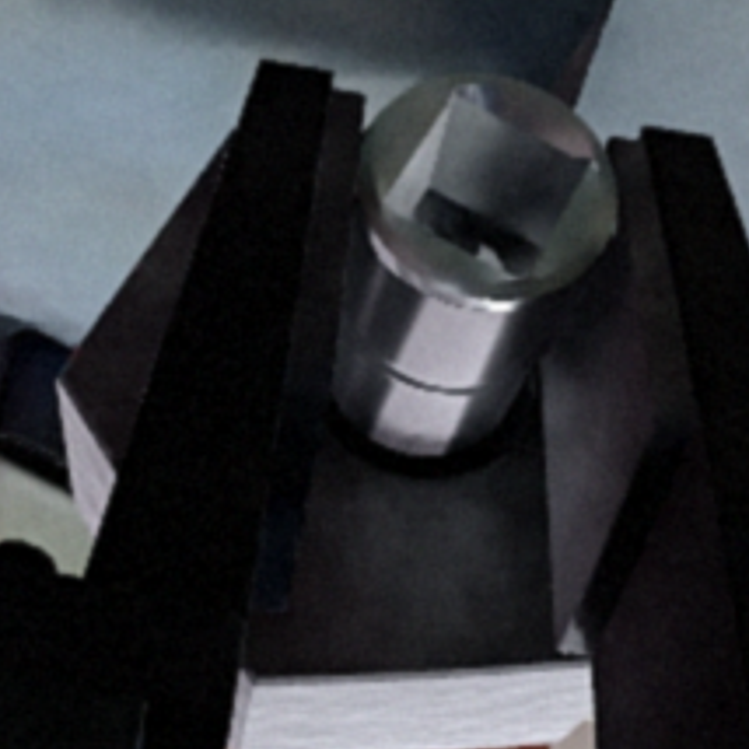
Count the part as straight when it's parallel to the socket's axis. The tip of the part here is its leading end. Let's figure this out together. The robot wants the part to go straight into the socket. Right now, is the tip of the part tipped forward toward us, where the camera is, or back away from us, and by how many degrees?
Back away from us, 5 degrees.

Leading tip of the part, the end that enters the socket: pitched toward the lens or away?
Away
